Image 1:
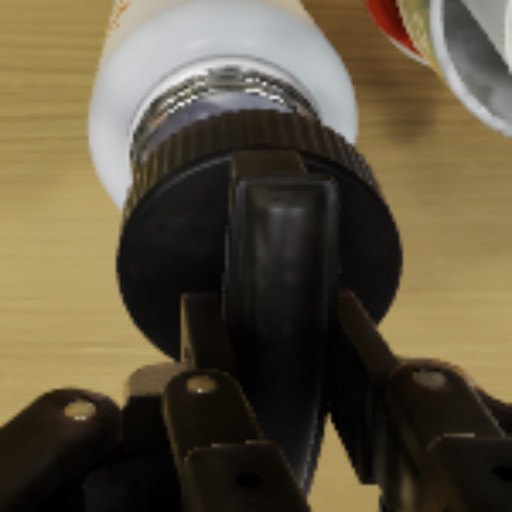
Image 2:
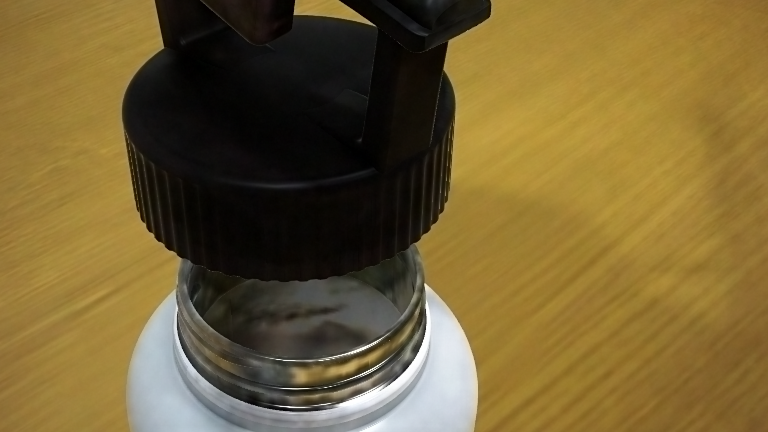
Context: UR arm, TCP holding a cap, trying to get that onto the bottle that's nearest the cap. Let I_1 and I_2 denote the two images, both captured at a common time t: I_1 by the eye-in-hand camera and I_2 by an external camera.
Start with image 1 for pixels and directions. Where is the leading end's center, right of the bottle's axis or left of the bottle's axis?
Right

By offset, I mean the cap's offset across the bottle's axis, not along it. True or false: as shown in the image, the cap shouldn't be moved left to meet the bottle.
False

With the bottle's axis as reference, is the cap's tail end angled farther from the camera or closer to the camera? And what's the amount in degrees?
Farther, 3.6°

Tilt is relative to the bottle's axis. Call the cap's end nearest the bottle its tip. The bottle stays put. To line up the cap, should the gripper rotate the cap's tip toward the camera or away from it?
Rotate the tip 3.6° away from the camera.

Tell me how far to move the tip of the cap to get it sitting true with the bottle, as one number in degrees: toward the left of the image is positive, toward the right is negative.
1.6°

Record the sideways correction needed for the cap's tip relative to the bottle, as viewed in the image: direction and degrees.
Left, 1.6°
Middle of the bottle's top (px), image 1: [231, 180]
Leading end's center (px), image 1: [250, 225]
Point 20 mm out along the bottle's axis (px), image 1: [236, 211]
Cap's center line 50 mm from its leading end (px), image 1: [268, 352]
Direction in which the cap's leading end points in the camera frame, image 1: [0.05, -0.47, 0.88]
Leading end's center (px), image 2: [293, 181]
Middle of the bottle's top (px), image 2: [302, 268]
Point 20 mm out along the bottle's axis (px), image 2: [303, 204]
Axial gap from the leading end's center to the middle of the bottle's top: 29 mm
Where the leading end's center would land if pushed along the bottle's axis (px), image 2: [293, 275]
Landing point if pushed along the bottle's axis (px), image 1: [241, 179]

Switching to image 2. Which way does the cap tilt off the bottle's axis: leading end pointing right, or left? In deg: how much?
Right, 2.0°

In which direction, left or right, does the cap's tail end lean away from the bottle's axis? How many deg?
Left, 2.0°
